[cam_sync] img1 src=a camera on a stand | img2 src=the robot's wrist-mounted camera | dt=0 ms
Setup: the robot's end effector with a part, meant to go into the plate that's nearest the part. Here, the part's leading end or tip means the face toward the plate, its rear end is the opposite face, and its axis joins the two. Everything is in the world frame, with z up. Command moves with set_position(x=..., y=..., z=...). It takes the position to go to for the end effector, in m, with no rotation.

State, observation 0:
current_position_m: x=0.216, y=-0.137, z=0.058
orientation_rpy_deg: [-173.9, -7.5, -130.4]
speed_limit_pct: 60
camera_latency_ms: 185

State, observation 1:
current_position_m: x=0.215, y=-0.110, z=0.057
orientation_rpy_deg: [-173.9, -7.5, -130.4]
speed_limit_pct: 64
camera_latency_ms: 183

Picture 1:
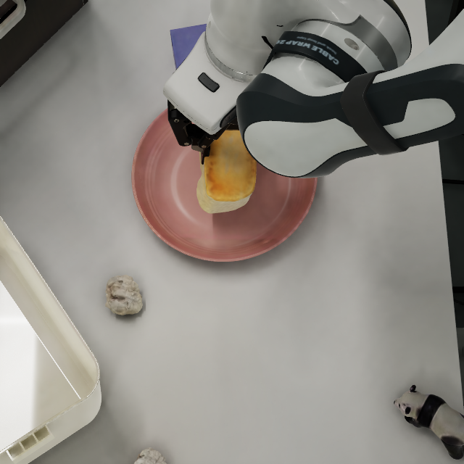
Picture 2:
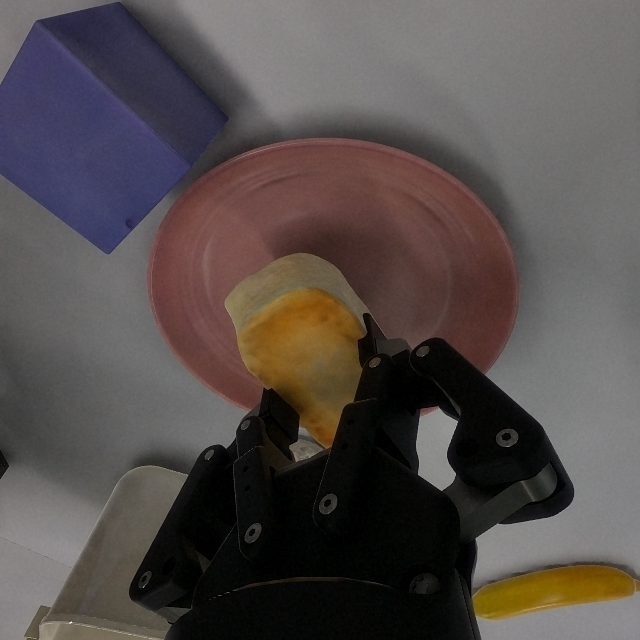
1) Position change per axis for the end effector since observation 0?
x=-0.001, y=0.027, z=-0.001
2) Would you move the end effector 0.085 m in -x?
set_position(x=0.130, y=-0.110, z=0.057)
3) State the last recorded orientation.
[-173.9, -7.5, -130.4]
